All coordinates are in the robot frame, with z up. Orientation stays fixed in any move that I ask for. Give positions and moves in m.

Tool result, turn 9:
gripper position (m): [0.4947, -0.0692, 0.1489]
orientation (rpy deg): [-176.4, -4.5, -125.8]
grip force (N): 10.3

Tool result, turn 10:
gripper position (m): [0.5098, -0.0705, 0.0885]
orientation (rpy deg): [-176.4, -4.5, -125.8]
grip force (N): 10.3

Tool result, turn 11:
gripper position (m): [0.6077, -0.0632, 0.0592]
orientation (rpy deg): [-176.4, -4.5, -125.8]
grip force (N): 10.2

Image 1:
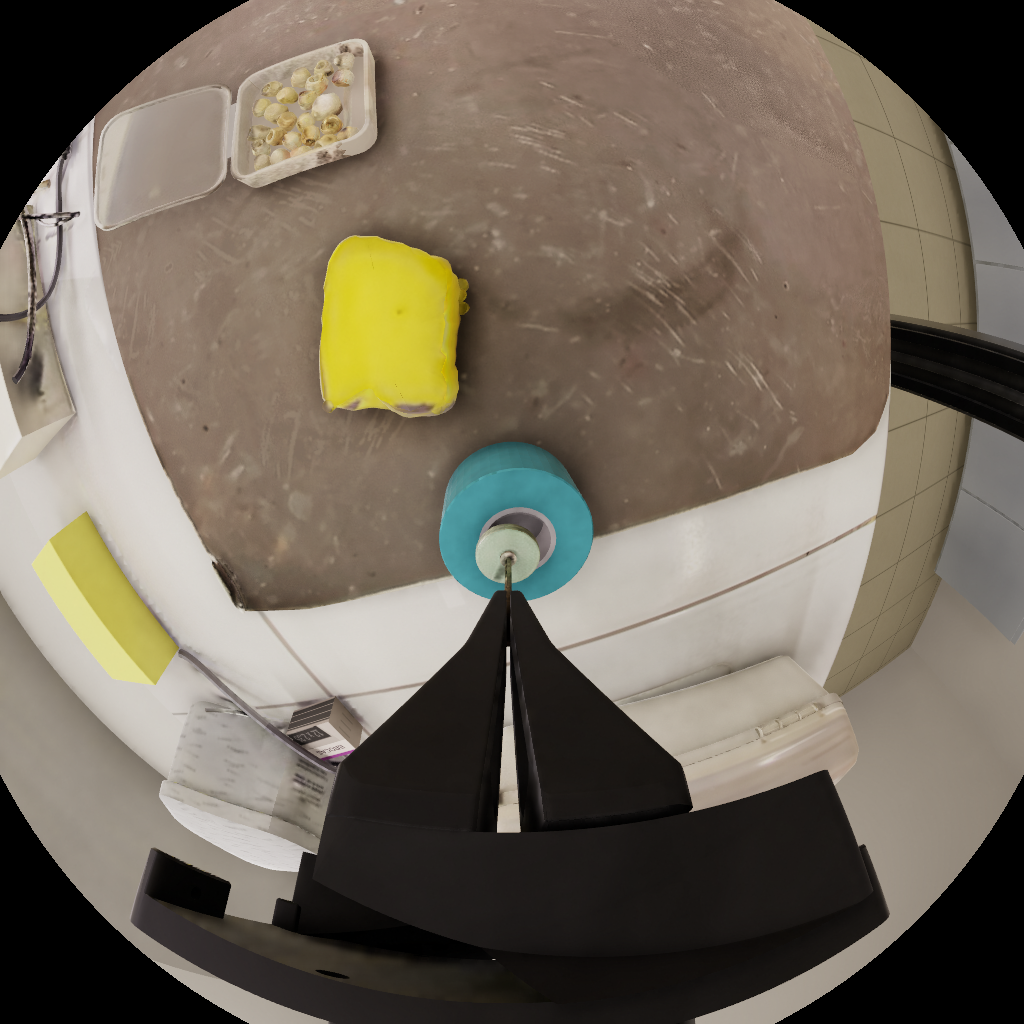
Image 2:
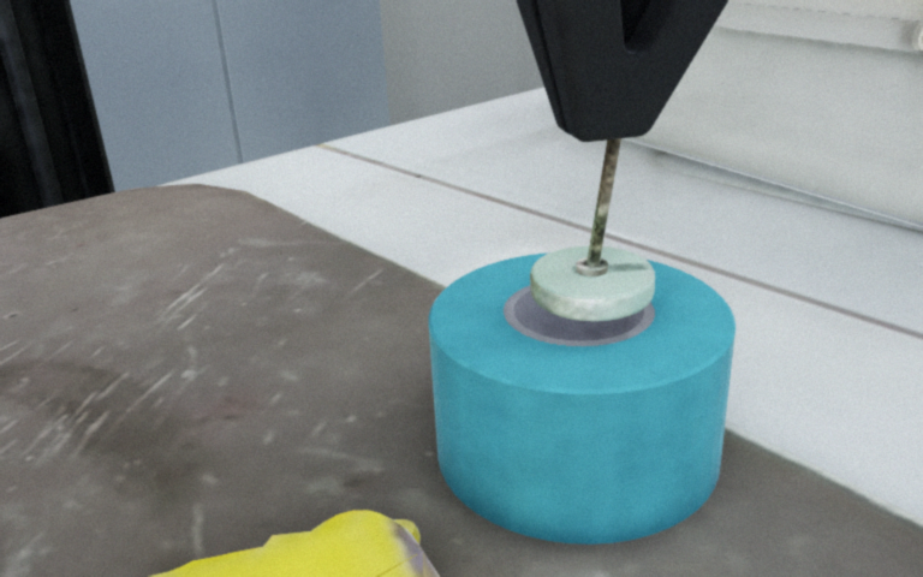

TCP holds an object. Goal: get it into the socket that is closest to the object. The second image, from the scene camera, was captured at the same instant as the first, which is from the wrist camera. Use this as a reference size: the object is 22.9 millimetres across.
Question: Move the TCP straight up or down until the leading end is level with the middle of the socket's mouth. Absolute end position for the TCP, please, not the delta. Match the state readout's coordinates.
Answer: [0.6077, -0.0632, 0.0538]

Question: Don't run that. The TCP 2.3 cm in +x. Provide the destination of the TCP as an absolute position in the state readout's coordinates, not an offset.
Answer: [0.6307, -0.0632, 0.0592]
